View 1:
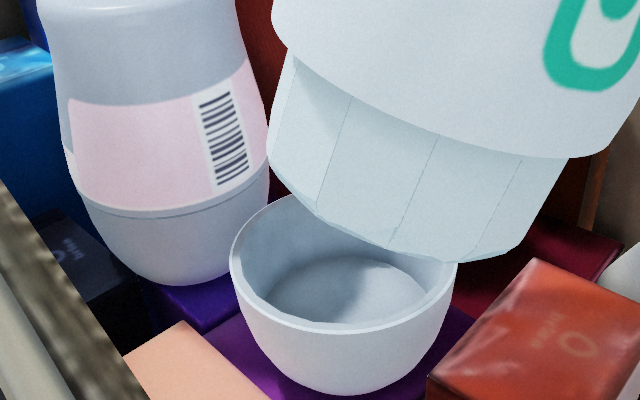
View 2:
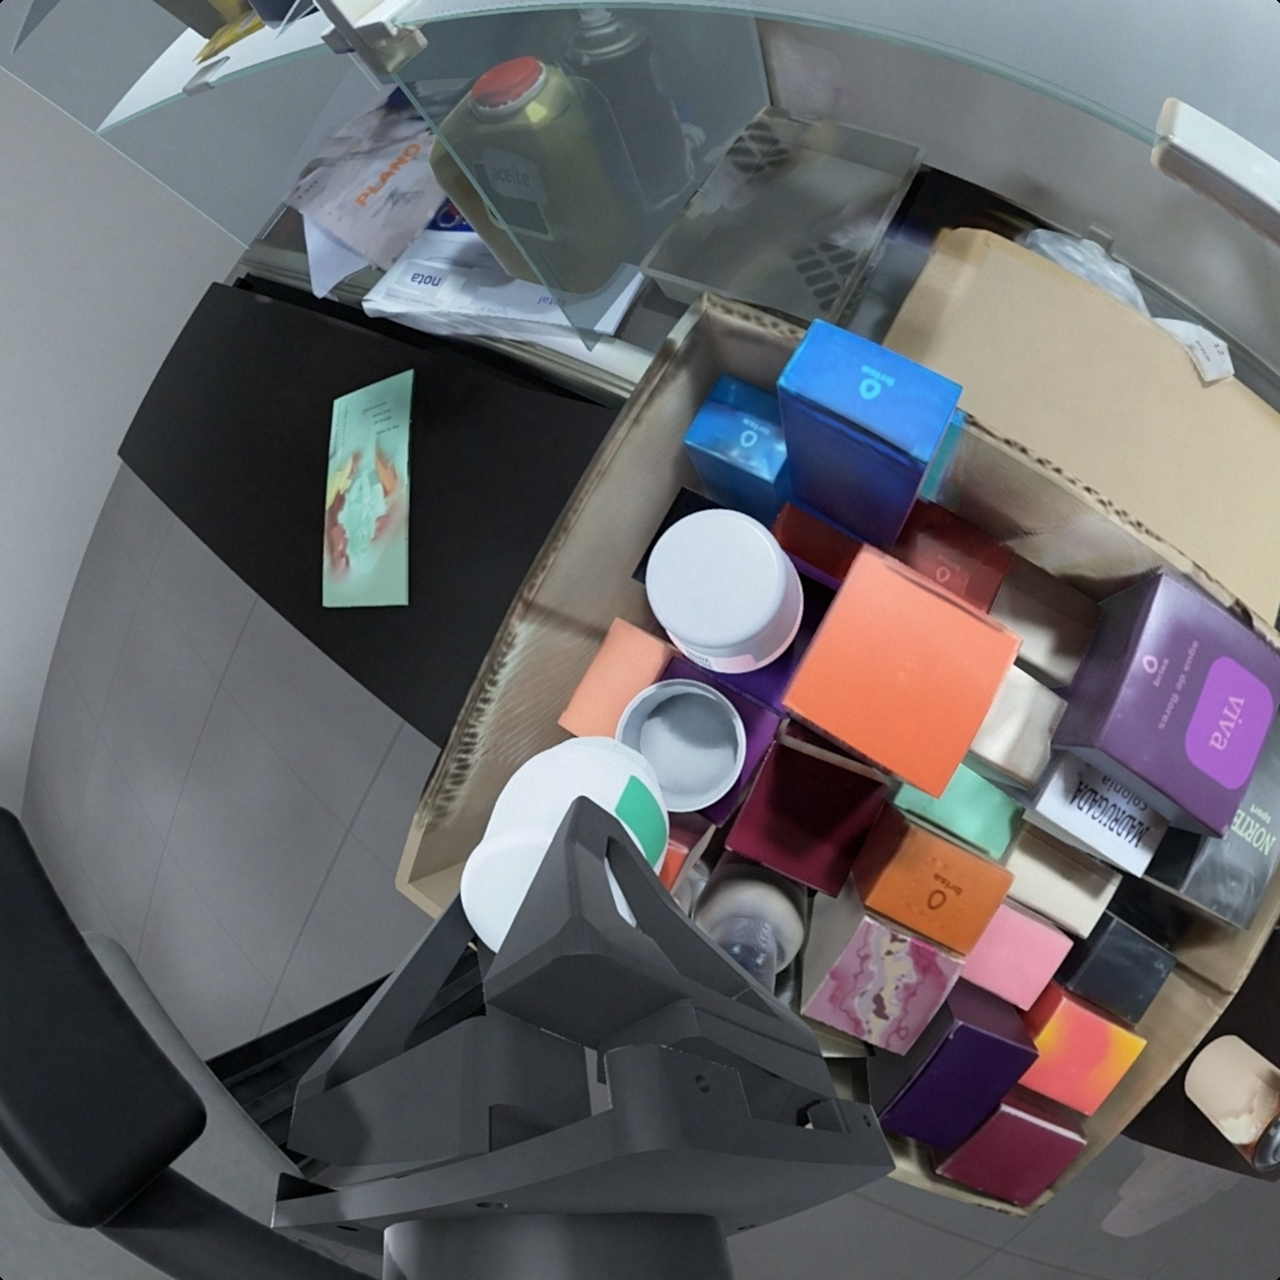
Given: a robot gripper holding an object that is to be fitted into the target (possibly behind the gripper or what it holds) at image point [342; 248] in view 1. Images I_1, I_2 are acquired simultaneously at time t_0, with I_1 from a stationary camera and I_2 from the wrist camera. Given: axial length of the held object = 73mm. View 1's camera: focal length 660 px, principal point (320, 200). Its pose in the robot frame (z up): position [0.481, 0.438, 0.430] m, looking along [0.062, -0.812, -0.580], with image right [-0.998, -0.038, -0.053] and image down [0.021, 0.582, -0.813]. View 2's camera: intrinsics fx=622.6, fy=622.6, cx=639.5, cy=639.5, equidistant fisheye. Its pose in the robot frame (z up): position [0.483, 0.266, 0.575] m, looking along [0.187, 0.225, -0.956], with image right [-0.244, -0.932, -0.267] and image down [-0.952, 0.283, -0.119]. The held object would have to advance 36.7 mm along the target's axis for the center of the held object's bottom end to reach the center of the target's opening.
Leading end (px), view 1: (395, 175)
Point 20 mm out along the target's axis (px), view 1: (339, 177)
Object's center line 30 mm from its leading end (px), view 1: (464, 7)
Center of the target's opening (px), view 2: (678, 745)
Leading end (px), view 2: (597, 795)
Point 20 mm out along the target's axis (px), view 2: (667, 748)
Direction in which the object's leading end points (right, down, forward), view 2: [0.13, -0.18, 0.97]
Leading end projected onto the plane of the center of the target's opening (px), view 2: (626, 785)
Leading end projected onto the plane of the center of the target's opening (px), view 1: (393, 326)
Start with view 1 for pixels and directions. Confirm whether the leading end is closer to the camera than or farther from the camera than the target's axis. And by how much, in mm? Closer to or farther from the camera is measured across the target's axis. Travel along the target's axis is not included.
Closer, 25 mm
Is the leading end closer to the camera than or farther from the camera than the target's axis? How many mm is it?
Closer, 25 mm
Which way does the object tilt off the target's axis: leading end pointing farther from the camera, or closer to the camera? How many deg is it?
Closer, 3.1°
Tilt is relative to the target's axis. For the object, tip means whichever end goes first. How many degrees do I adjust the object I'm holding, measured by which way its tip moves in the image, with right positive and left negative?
19.0°
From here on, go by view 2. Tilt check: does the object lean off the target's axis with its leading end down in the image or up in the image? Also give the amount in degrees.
Up, 17.6°
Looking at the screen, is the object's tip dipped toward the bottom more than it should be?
No
